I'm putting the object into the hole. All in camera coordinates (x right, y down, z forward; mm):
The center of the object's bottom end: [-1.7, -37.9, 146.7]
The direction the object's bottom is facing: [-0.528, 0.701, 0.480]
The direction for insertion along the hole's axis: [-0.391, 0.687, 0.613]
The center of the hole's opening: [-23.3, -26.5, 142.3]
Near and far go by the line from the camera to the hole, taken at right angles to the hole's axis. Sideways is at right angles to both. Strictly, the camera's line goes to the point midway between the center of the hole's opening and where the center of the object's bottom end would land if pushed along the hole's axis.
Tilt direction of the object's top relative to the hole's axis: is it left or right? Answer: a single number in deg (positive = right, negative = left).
8
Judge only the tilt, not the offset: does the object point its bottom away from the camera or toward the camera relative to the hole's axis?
Toward
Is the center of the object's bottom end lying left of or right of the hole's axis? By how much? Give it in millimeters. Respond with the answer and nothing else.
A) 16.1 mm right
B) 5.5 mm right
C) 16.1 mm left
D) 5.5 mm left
A
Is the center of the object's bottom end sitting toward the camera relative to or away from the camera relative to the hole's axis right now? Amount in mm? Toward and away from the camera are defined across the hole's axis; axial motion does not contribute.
Away, 13.0 mm
